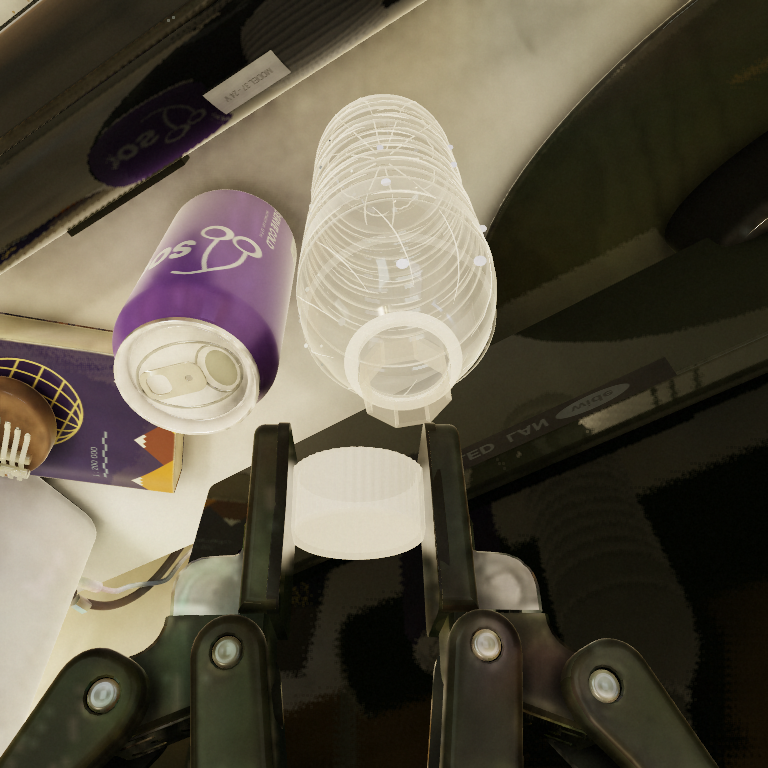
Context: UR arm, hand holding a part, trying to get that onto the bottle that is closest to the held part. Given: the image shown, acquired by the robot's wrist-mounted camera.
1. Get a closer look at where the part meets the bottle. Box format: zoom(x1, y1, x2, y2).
zoom(160, 250, 490, 580)
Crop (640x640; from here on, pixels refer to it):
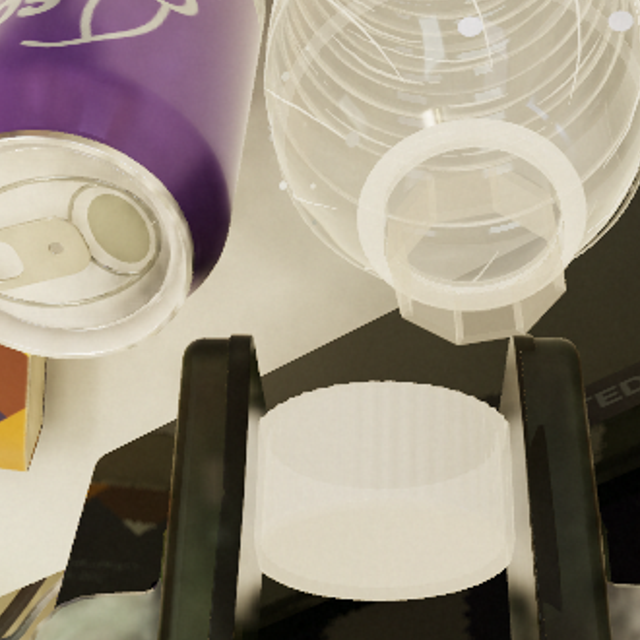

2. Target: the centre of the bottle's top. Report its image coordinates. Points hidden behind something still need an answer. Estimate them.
(478, 277)

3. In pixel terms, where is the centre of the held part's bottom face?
(383, 442)

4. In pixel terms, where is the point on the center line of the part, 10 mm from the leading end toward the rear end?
(383, 527)

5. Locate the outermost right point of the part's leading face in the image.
(514, 438)

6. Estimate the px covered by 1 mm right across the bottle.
7.6

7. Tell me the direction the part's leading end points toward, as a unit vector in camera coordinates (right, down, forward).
[-0.02, -0.83, 0.56]

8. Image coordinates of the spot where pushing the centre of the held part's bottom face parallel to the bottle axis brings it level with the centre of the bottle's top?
(383, 277)

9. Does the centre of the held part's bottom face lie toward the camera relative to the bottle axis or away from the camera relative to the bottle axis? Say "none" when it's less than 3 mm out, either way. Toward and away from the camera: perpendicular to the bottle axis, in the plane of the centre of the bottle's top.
none

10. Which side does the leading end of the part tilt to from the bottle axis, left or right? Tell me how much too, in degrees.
right, 1°

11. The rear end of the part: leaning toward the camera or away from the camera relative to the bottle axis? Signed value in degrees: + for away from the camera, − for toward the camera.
19
